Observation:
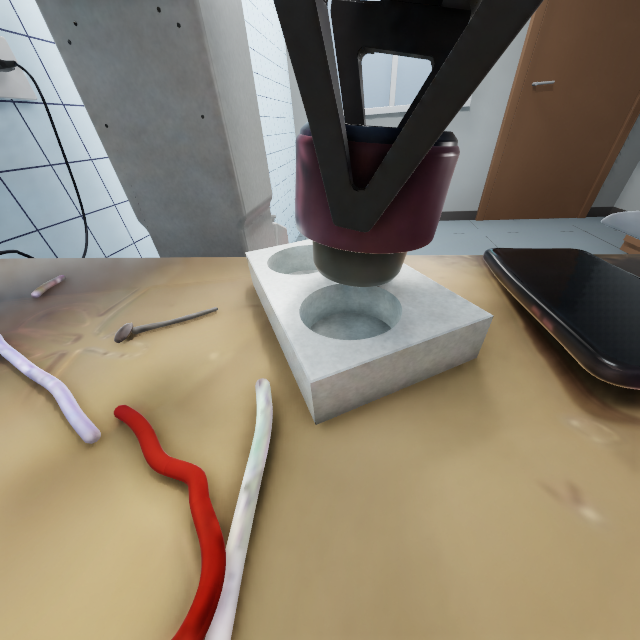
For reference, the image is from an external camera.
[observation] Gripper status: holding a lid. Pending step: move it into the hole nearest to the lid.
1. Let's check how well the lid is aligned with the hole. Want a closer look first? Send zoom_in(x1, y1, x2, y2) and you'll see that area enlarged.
zoom_in(160, 40, 490, 370)
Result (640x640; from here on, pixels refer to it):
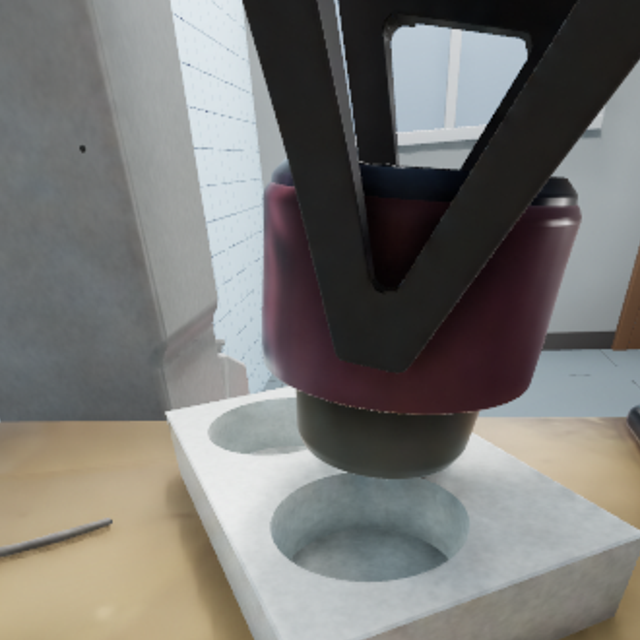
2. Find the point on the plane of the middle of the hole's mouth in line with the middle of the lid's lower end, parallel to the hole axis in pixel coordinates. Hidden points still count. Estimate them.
(378, 483)
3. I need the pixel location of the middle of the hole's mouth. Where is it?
(368, 518)
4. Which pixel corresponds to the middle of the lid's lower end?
(379, 441)
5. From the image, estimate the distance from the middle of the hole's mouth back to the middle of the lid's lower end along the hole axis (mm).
13.9 mm
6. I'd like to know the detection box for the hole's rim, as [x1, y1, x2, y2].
[270, 470, 469, 582]
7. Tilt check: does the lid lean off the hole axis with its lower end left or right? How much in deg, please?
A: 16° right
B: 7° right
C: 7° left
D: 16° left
C
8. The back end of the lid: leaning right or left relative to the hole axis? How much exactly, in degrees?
right, 7°
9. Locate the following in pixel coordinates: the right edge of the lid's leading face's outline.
(459, 449)
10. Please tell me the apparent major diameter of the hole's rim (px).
199 px
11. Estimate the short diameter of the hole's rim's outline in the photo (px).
111 px
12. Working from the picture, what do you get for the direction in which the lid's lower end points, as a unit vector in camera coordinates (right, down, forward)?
[-0.06, 0.79, 0.61]
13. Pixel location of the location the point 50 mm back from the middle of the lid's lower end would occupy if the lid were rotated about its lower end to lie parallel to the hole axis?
(382, 246)
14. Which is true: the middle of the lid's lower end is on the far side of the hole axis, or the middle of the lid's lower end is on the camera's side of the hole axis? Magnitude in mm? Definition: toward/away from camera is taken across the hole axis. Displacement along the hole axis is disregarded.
far side, 19.5 mm
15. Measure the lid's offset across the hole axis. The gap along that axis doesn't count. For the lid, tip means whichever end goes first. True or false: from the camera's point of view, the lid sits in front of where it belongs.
False
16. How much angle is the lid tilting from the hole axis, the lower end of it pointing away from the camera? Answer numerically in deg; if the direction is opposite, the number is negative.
1
